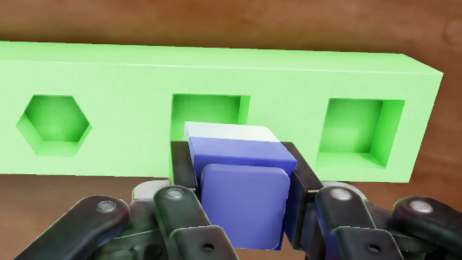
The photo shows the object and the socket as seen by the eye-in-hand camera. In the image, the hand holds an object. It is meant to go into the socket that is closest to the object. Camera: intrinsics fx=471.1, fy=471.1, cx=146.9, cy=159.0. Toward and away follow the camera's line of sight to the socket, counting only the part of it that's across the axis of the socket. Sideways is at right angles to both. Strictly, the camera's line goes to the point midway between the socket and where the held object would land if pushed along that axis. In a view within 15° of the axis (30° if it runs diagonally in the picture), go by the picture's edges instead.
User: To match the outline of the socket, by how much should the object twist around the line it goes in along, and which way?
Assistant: Anticlockwise, 1.9°.
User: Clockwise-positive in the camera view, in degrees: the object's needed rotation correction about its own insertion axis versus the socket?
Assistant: -1.9°
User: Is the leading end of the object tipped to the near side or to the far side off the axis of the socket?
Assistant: far side
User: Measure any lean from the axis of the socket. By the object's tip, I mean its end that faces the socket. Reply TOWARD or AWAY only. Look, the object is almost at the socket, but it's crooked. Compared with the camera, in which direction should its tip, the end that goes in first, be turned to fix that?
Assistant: TOWARD
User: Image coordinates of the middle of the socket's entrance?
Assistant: (207, 130)
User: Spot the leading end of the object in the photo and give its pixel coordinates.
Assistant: (220, 162)
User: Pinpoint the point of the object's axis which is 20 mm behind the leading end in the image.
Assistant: (229, 181)
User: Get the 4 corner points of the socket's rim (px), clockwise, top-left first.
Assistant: (172, 93), (250, 95), (240, 165), (168, 163)
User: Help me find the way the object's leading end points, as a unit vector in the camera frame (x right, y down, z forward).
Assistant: [0.00, -0.34, 0.94]
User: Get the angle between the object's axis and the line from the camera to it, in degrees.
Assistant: 21.9
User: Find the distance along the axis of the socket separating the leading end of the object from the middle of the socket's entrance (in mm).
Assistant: 32.5
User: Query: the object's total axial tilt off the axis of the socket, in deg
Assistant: 6.5
